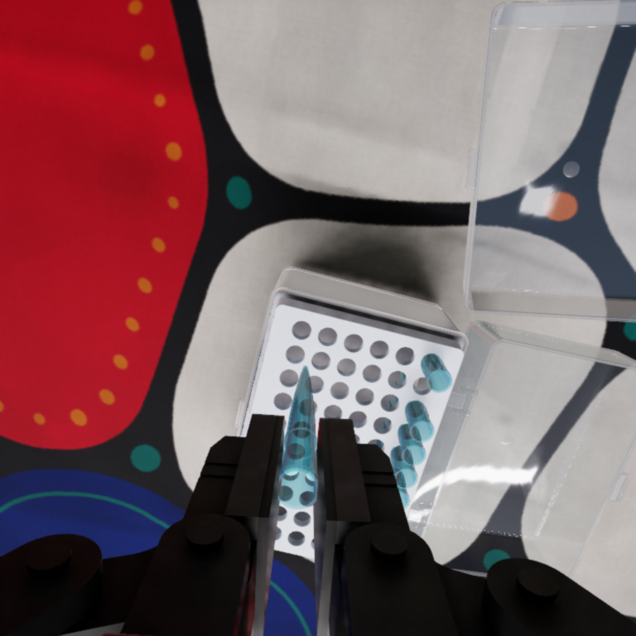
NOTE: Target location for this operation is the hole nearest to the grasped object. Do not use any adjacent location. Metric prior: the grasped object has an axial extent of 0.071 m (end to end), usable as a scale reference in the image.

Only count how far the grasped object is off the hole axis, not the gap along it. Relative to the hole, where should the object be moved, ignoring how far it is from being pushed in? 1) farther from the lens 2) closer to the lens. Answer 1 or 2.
1
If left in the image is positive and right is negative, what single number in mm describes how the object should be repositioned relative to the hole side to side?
+3.0 mm
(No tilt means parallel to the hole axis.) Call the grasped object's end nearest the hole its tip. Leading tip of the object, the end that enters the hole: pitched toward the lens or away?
Away
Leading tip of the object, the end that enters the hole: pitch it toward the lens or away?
Toward the lens
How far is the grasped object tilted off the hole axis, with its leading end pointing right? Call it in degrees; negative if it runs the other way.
-0.7
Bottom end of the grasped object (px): (305, 367)
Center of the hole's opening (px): (301, 330)
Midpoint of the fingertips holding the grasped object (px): (298, 474)
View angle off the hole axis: 18.3°
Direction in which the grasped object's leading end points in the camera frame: [0.00, -0.25, 0.97]
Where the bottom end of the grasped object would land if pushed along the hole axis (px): (309, 326)
